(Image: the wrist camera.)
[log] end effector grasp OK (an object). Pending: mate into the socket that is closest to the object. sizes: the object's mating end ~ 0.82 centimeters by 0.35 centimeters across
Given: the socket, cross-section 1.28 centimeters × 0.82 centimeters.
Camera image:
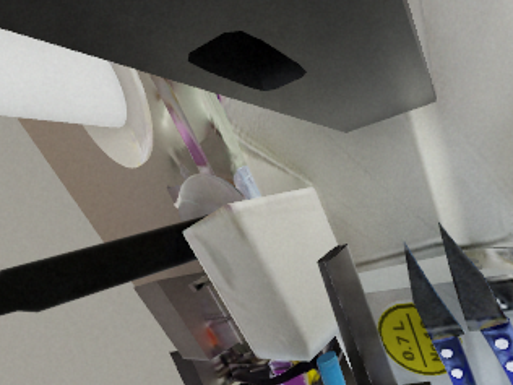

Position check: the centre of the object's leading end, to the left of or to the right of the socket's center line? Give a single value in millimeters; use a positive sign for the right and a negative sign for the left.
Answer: +1.7
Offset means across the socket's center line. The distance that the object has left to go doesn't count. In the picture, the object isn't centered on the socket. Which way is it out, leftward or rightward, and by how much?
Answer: Rightward, 1.7 mm
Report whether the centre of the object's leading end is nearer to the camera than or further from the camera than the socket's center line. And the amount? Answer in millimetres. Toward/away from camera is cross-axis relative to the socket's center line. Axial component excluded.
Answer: further, 1.8 mm
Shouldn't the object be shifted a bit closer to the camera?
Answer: Yes
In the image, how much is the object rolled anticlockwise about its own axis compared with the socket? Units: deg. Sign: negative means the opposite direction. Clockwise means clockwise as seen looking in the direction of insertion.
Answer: 0
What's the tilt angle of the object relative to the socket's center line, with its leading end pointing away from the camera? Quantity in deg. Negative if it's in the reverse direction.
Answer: -4
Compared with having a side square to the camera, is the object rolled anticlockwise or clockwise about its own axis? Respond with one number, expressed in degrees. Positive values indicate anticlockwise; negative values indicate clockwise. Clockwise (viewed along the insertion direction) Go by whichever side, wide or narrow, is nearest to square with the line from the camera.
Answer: +31
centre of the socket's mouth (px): (255, 67)
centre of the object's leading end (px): (333, 252)
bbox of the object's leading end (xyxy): [316, 243, 347, 262]
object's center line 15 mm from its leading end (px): (358, 326)
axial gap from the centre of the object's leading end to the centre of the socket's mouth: 24.5 mm
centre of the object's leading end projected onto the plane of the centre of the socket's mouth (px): (272, 72)
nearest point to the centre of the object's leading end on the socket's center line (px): (323, 258)
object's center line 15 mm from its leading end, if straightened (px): (359, 329)
